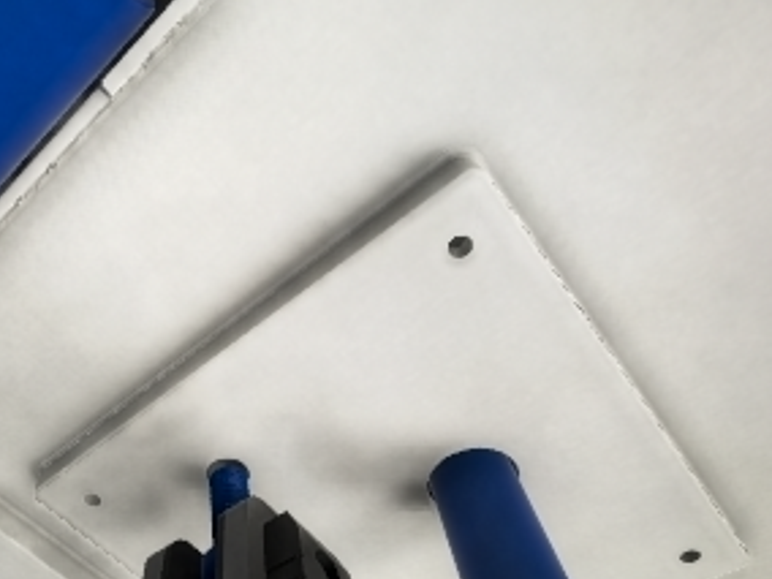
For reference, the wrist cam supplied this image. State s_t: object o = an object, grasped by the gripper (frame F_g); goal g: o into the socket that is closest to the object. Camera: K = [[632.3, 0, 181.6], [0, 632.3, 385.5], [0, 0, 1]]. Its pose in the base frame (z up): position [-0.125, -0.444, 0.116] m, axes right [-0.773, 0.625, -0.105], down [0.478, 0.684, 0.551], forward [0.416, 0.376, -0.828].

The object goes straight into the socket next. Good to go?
Not yet. Tilt the object's back end 7° left and 6° towards the camera, pivoting on its leading end. Then guide it straight in.

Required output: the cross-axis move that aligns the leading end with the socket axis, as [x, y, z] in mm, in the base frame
[0.1, -0.2, 0.0]

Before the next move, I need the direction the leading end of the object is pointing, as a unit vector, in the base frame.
[0.02, -0.15, -0.99]

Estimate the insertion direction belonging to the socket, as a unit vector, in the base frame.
[0.00, 0.00, -1.00]

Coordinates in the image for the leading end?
(228, 478)

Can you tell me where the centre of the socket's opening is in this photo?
(227, 475)

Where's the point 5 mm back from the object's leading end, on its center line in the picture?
(230, 496)

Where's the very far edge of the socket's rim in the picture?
(226, 490)

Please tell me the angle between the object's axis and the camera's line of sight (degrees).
48°

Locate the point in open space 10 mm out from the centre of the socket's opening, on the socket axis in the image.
(225, 508)

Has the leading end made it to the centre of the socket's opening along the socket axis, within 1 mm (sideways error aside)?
Yes

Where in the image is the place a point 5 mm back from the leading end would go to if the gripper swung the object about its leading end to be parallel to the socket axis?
(227, 494)

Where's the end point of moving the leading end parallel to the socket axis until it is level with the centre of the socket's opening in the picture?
(228, 475)
